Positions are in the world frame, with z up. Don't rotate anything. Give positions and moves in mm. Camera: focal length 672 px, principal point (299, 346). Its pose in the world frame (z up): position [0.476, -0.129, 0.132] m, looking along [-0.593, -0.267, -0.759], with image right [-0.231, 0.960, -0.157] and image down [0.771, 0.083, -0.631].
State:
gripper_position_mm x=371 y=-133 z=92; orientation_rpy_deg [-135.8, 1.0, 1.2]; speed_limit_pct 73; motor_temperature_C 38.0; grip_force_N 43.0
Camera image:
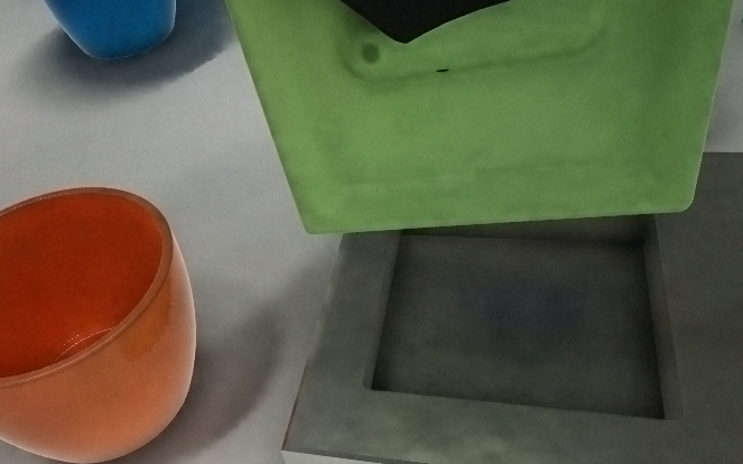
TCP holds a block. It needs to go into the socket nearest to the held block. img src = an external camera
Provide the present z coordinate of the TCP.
92
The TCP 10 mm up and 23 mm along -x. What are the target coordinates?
x=348 y=-133 z=102
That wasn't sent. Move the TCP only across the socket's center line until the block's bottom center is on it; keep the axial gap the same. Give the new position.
x=375 y=-125 z=92
